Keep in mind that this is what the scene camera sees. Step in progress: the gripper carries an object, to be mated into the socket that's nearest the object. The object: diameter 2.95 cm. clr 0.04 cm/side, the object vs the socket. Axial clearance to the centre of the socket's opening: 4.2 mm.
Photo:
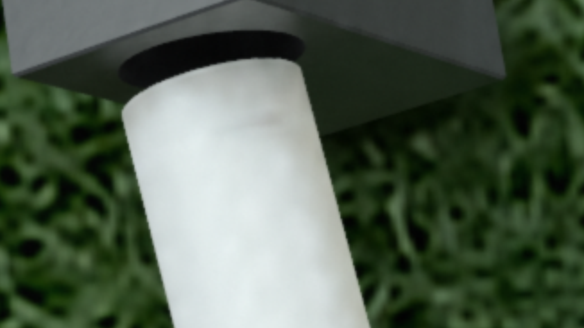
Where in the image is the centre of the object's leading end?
x=211, y=91
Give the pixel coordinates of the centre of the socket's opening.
x=211, y=60
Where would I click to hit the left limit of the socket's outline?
x=117, y=74
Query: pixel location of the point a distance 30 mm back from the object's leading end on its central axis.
x=257, y=269
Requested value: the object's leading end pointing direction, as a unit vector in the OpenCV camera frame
[-0.24, -0.93, 0.26]
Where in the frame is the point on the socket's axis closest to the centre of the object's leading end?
x=215, y=86
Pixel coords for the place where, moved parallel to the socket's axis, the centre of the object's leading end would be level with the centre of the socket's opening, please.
x=207, y=66
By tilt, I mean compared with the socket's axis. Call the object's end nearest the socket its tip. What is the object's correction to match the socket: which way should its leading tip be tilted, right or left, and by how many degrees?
Right, 6 degrees
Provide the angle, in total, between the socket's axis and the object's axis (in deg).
6 degrees
